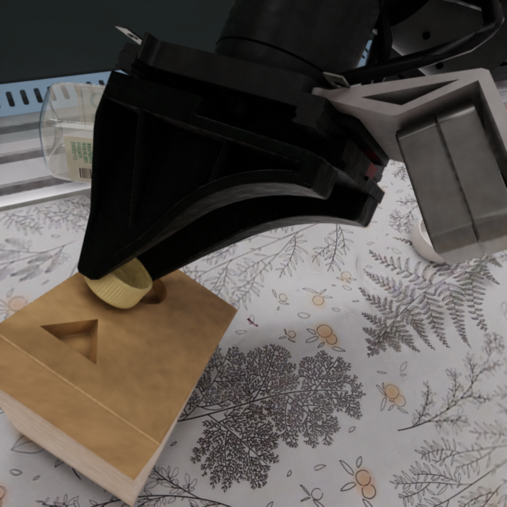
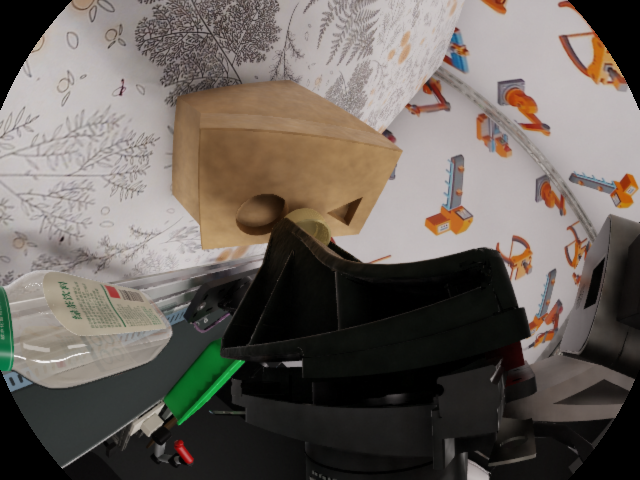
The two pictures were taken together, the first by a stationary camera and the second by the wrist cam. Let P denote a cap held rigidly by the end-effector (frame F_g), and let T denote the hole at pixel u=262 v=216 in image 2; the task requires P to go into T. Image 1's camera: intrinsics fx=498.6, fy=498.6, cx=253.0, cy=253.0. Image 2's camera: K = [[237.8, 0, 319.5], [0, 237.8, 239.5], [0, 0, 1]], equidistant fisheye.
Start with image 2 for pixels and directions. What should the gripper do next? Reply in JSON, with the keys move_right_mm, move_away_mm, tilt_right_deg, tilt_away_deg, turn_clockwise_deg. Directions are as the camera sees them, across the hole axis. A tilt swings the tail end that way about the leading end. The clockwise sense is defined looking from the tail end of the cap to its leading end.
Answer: {"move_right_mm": -18.7, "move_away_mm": -17.8, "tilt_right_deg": 2, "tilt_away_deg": 12, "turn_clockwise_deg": 0}
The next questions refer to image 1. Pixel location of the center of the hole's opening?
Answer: (139, 282)
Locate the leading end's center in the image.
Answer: (109, 286)
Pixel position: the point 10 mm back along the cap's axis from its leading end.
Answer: (122, 272)
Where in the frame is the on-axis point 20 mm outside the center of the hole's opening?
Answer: (156, 254)
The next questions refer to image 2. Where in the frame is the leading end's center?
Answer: (301, 227)
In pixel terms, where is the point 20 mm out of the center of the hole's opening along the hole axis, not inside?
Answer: (271, 240)
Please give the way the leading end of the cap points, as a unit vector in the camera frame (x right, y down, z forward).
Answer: [-0.32, -0.60, 0.73]
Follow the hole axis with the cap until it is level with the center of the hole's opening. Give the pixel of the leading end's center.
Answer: (298, 222)
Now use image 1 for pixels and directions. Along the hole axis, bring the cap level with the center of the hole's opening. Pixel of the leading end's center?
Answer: (105, 294)
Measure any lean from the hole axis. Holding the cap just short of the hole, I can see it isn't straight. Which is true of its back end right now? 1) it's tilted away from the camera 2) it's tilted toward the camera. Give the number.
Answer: 1
